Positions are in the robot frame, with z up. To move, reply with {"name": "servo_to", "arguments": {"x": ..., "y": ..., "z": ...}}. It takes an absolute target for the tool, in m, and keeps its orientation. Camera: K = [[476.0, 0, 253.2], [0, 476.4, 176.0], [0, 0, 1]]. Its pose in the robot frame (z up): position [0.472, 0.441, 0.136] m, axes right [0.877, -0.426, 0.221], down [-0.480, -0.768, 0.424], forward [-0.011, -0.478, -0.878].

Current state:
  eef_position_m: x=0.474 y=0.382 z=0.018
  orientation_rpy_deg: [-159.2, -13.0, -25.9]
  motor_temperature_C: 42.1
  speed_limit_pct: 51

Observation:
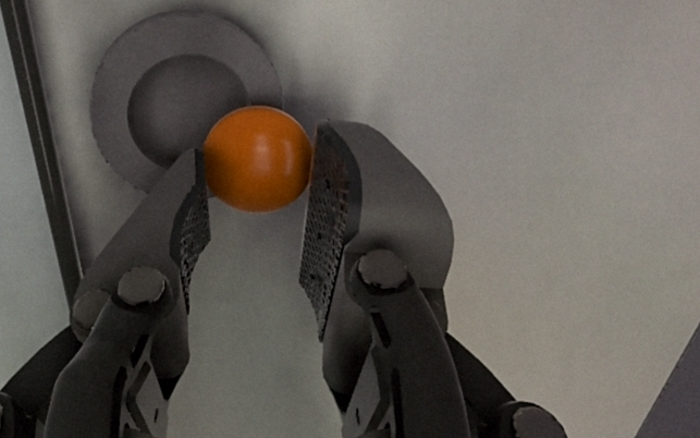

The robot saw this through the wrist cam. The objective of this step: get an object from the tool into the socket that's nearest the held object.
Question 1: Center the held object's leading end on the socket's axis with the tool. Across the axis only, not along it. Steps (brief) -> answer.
Now at x=0.474 y=0.382 z=0.018
Move by x=-0.011 y=0.017 z=0.000
x: 0.474 - 0.011 = 0.463
y: 0.382 + 0.017 = 0.399
z: 0.018 + 0.000 = 0.018
=> {"name": "servo_to", "arguments": {"x": 0.463, "y": 0.399, "z": 0.018}}

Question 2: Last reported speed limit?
51%
